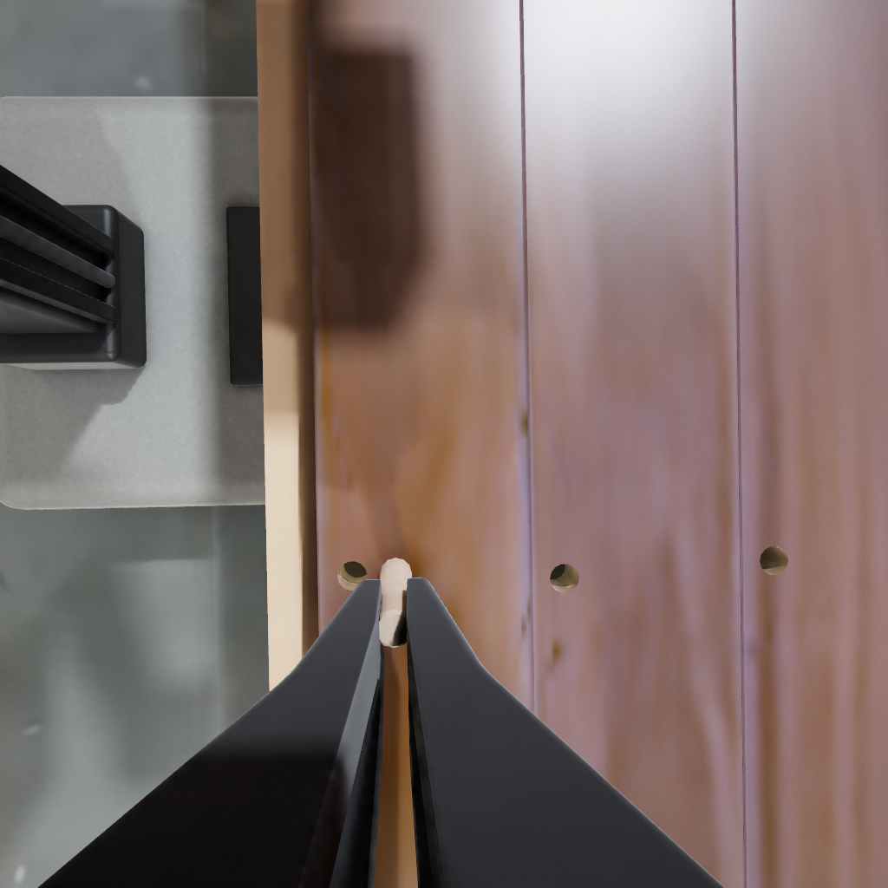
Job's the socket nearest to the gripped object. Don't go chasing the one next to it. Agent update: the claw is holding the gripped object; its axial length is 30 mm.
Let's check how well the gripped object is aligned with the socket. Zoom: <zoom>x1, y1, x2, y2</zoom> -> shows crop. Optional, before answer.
<zoom>300, 500, 500, 700</zoom>
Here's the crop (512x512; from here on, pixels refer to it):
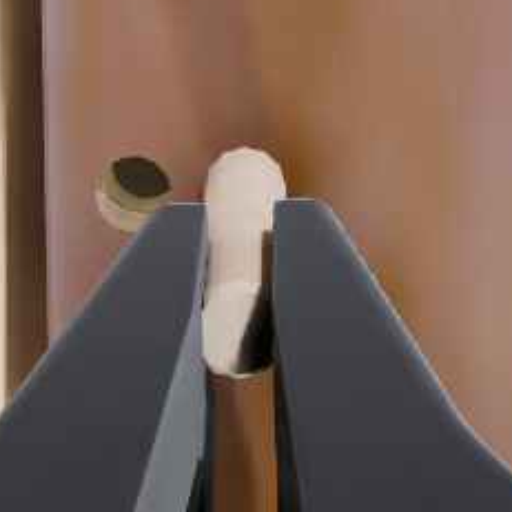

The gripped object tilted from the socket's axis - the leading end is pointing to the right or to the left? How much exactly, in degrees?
left, 1 deg

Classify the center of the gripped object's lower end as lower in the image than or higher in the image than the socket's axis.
higher

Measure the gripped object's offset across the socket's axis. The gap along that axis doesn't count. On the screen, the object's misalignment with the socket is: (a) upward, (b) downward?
(a) upward

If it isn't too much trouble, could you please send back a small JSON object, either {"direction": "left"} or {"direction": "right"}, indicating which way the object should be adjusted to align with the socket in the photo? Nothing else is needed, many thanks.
{"direction": "left"}

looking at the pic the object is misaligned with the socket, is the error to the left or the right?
to the right

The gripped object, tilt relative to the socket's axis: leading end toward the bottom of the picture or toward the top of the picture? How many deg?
up, 5 deg

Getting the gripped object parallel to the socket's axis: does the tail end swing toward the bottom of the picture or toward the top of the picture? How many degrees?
up, 5 deg
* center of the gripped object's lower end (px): [245, 184]
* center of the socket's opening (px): [133, 194]
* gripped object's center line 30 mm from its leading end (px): [239, 332]
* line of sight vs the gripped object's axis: 15 deg
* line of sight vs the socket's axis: 12 deg

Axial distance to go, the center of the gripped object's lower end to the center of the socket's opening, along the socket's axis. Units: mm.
Unclear from nearly end-on: roughly 0 to 6 mm. A side view would settle it.
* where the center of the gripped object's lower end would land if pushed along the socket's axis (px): [246, 177]
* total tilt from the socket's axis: 5 deg
